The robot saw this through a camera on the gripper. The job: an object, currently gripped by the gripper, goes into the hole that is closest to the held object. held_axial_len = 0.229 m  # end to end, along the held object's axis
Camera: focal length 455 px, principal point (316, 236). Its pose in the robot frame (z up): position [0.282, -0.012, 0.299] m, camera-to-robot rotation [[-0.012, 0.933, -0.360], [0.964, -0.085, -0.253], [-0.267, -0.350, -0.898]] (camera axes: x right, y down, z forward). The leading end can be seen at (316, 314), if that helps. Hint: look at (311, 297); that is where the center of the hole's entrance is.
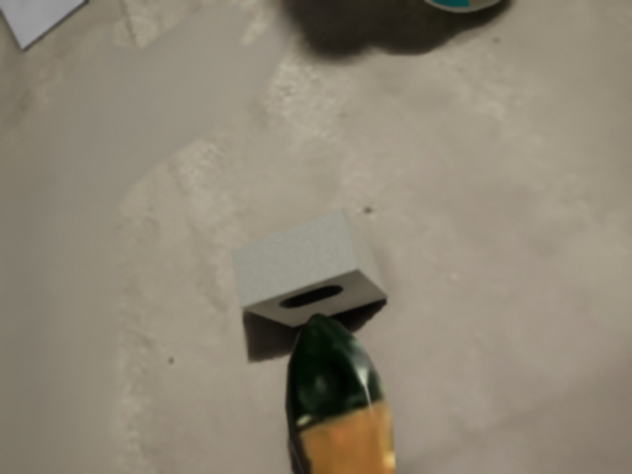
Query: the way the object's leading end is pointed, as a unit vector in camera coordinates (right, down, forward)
[-0.20, -0.89, 0.42]
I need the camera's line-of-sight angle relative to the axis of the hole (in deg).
73°
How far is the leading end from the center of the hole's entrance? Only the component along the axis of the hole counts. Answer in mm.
6.6 mm
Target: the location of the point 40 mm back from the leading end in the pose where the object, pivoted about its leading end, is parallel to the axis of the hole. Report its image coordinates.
(341, 425)
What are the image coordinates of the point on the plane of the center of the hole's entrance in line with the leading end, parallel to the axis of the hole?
(313, 298)
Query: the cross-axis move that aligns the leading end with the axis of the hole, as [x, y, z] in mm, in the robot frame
[0.0, -0.1, 2.7]
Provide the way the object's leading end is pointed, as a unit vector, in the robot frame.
[-0.97, -0.22, -0.01]
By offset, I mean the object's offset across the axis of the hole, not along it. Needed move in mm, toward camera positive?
2.6 mm
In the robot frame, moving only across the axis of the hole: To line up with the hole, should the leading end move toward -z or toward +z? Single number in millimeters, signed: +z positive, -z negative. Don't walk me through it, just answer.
2.7
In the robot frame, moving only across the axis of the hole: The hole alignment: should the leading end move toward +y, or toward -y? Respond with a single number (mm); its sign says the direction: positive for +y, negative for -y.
-0.1
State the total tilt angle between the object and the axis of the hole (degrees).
1°
